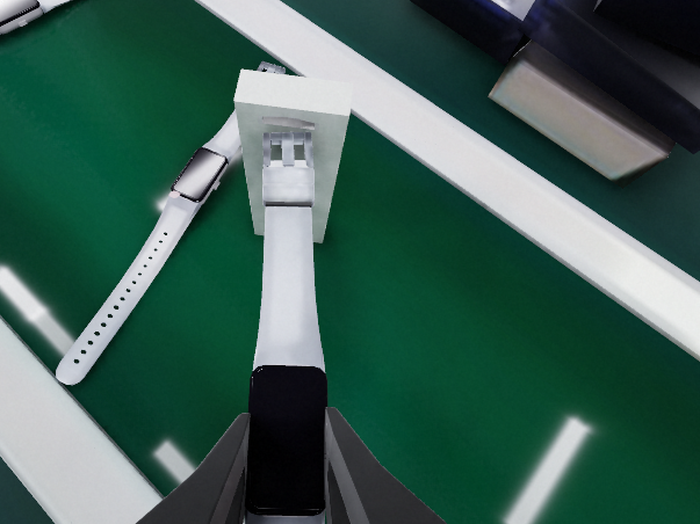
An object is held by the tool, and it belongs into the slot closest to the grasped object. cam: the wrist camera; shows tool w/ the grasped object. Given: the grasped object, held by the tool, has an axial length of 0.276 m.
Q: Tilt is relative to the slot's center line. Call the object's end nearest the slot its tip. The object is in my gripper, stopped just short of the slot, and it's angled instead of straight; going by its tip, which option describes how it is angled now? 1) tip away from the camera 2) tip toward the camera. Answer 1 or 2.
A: 1

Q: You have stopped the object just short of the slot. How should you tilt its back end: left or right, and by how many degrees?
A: Left, 7°

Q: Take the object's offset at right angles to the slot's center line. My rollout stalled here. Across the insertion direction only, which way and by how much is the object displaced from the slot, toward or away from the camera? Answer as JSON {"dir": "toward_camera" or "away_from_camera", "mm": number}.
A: {"dir": "away_from_camera", "mm": 3.6}
